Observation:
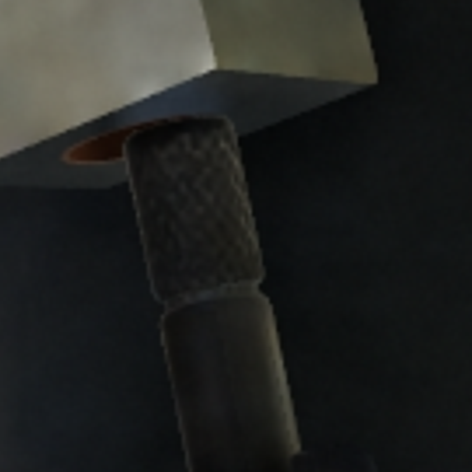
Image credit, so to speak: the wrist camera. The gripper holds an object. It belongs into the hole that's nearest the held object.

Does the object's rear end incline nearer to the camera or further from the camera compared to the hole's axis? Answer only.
Further
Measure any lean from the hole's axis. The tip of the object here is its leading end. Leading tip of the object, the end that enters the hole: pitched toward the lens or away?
Toward the lens
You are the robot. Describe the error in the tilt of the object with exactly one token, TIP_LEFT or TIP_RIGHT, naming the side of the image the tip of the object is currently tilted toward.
TIP_RIGHT
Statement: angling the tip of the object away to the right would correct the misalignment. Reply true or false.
false
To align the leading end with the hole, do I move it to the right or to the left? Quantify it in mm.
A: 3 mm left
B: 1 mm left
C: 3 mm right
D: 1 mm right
A
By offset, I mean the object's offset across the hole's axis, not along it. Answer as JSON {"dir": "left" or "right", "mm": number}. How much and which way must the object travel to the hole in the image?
{"dir": "left", "mm": 3}
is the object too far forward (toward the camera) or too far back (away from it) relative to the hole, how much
too far forward, 8 mm
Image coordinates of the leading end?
(176, 126)
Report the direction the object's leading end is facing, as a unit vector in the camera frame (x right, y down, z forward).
[-0.20, -0.98, 0.07]
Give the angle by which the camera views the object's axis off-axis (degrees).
81
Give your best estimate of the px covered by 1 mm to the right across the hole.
11.7
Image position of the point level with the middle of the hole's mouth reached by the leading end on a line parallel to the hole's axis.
(172, 111)
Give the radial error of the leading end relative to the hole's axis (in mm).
9
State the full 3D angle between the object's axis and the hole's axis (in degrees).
4
